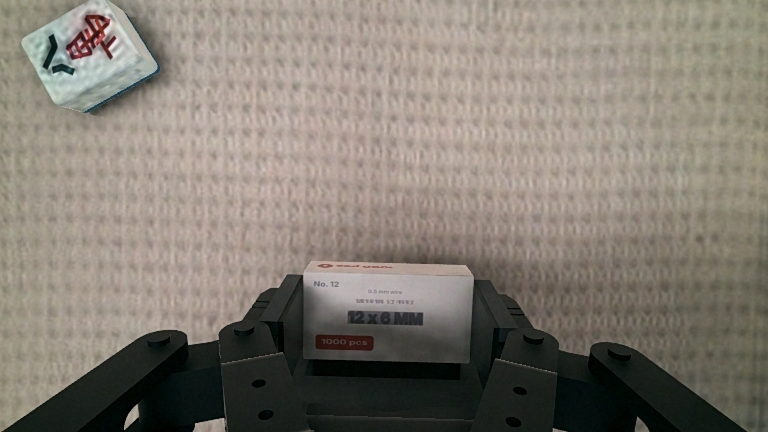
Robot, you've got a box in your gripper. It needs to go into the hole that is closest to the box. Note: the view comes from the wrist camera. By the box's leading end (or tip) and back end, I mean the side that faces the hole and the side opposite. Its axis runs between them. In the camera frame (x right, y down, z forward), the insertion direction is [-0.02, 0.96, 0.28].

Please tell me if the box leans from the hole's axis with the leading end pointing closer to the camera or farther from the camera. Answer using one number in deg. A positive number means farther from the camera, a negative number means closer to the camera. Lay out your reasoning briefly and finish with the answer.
If it were straight, the box would be seen about 57° from end-on
It's seen about 65° from end-on
Its back end leans 65 - 57 = 8° farther from the camera, so its leading end points closer to the camera
Answer: -8
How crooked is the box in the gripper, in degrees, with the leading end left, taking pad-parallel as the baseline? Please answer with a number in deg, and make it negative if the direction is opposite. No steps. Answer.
0
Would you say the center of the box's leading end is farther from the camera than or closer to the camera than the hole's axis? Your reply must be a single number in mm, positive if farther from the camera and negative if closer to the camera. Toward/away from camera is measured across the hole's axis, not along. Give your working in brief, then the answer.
Leading end at (386, 351), hole at (386, 363)
Gap along the axis ≈ 7.2 mm
Pushed straight in, it lands at (385, 369)
Its miss has a component of 6.0 px closer to the camera
Scale that way ≈ 1.7 px/mm
Offset = 6.0 / 1.7 = 3.5 mm
Answer: -3.5
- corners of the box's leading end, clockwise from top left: (310, 340), (462, 344), (469, 364), (302, 359)
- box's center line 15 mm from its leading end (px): (387, 310)
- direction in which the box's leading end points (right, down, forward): [-0.03, 0.99, 0.13]
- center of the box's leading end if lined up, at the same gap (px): (387, 346)
